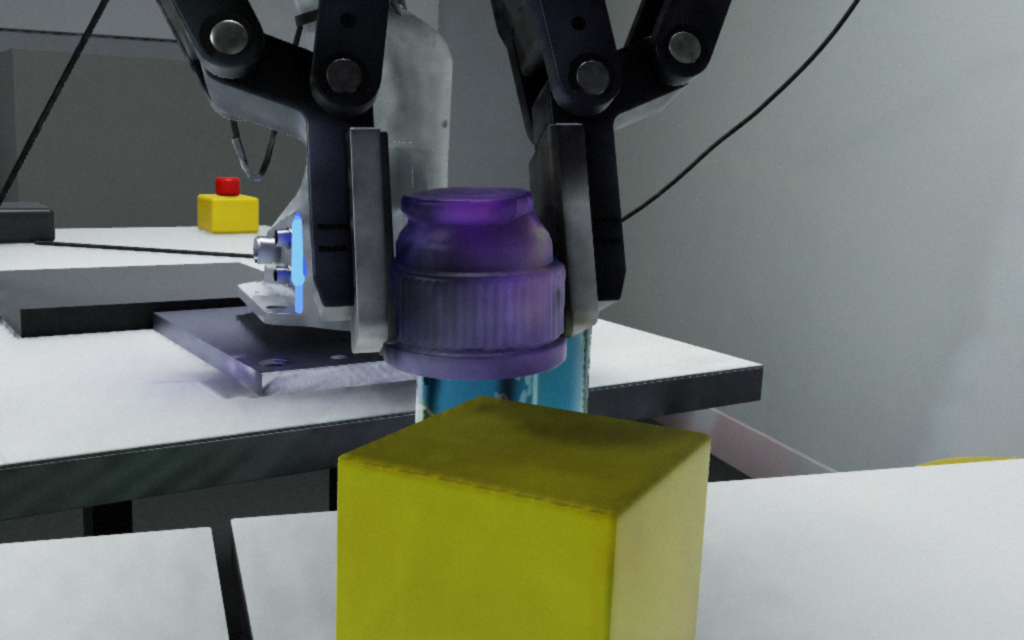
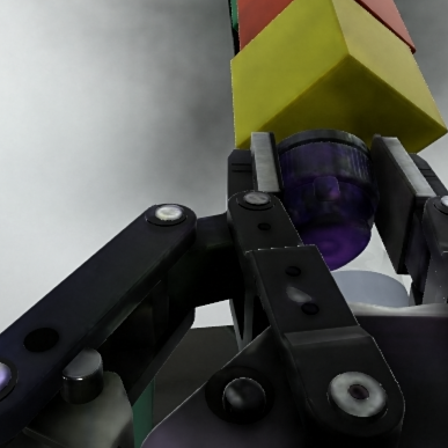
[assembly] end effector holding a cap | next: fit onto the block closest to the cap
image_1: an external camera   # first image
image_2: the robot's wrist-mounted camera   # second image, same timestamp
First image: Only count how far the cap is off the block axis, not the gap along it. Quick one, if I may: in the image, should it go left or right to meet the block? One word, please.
right

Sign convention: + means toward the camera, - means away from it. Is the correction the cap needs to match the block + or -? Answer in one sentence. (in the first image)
The correction is +.

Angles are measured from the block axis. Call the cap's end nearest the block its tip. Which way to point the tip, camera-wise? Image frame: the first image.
Toward the camera.

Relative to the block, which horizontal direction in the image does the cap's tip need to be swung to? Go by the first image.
Left

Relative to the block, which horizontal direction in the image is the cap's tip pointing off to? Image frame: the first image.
Right
